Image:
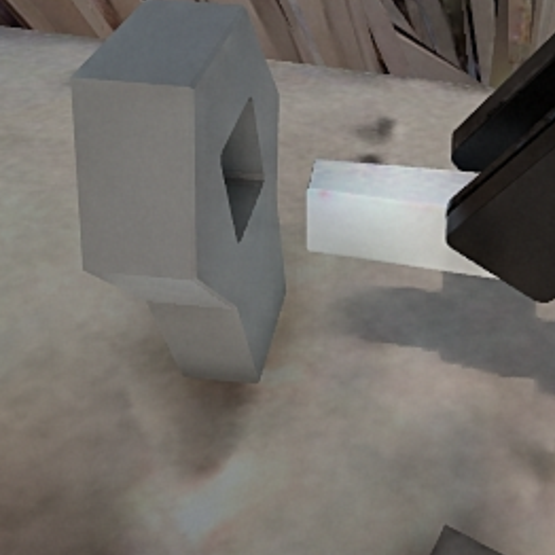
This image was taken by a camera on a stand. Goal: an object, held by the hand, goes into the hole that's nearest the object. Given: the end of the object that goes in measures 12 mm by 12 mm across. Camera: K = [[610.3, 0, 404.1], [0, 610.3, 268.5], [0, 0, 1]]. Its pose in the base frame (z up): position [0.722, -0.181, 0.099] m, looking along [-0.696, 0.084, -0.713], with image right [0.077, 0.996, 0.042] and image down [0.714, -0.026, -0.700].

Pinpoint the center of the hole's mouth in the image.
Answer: (244, 170)
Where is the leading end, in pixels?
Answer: (307, 204)
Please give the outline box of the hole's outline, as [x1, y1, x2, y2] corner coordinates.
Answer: [219, 93, 264, 247]
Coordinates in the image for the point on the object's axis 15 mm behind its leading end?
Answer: (399, 214)
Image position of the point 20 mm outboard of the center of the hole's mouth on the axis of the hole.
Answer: (372, 181)
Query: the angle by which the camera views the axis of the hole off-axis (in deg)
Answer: 73 degrees
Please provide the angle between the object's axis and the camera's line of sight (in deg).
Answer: 80 degrees
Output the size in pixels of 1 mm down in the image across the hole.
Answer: 6.5
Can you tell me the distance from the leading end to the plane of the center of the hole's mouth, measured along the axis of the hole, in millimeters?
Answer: 9 mm
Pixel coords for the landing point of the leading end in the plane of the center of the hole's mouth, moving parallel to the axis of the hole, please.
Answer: (250, 199)
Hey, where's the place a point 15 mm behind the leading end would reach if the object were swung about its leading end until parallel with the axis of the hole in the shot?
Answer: (399, 212)
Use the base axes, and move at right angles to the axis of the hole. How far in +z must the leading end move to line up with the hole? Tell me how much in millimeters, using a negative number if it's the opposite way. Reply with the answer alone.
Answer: 6
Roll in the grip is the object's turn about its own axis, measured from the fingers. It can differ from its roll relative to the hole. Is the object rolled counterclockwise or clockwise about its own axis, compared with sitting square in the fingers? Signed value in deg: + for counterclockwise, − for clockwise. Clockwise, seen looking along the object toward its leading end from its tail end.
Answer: -11
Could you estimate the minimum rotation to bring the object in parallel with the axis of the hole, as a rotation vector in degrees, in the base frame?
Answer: [2, 0, 0]
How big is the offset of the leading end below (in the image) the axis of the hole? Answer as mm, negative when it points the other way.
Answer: 4
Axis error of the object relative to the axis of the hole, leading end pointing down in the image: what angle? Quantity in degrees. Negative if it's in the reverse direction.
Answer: -1
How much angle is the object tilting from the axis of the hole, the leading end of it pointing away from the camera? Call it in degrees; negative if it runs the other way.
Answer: -2
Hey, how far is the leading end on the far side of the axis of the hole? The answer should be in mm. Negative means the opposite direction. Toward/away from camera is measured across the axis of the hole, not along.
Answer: 4
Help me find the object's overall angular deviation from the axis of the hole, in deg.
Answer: 2 degrees
